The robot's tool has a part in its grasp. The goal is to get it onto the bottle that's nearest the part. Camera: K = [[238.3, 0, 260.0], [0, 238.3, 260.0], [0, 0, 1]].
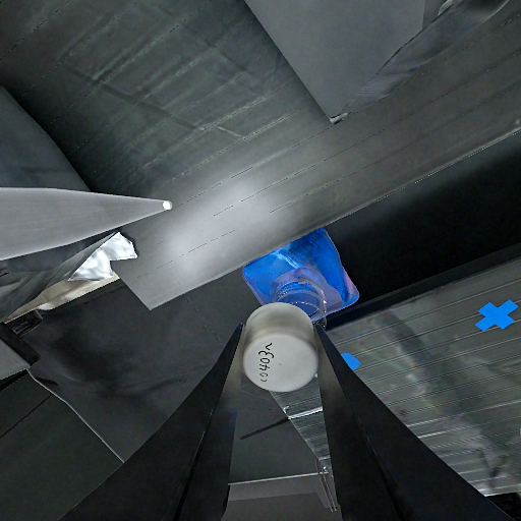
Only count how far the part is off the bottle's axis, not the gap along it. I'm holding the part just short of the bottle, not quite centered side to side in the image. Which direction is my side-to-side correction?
Rightward.
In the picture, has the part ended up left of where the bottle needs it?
Yes
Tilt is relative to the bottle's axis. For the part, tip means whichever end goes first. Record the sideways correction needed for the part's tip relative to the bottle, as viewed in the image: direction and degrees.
Right, 3°
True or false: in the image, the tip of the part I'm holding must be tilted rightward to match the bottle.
True
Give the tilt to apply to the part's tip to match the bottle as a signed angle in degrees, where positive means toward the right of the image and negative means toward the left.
+3°
